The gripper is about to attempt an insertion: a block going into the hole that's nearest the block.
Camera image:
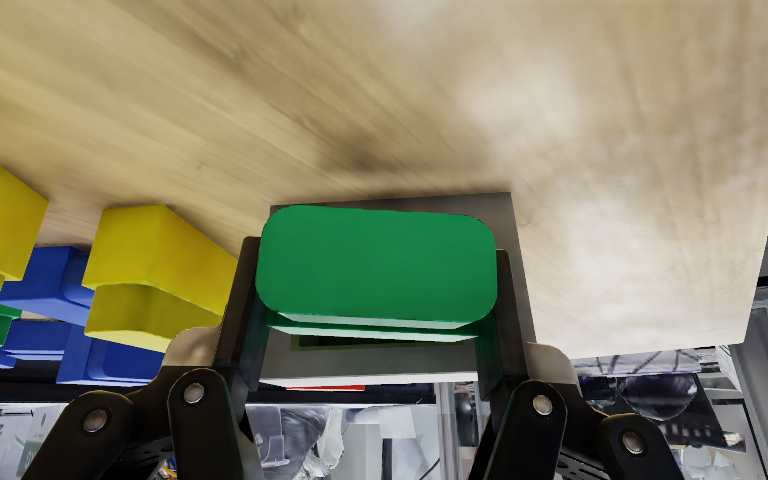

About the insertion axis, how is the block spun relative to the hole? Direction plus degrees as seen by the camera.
CW 4°
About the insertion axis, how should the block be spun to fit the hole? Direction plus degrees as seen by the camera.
CCW 4°
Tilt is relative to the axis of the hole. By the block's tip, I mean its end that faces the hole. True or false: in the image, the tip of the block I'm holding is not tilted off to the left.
False
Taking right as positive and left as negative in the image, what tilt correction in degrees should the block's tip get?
6°
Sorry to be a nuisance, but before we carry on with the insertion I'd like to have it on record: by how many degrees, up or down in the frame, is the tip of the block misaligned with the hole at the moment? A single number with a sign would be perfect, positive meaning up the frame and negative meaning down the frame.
+7°
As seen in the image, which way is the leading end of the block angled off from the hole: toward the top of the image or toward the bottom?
top
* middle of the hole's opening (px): (375, 305)
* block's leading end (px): (374, 296)
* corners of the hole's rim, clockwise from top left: (302, 272), (448, 265), (455, 340), (298, 346)
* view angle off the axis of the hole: 15°
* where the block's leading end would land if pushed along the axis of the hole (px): (377, 305)
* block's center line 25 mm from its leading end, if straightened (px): (367, 276)
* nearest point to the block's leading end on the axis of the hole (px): (372, 296)
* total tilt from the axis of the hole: 9°
